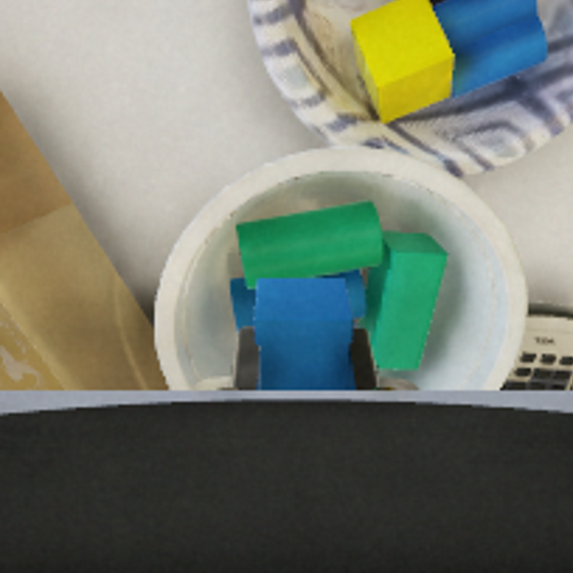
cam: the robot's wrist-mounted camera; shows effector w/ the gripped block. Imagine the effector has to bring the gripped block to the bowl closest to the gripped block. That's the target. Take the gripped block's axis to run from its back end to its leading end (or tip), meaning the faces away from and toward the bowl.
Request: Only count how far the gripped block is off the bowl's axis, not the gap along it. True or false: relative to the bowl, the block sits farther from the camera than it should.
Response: False
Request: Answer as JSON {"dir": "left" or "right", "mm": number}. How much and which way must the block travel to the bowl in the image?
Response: {"dir": "right", "mm": 17}
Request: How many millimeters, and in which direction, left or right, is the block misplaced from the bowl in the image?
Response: 17 mm, left
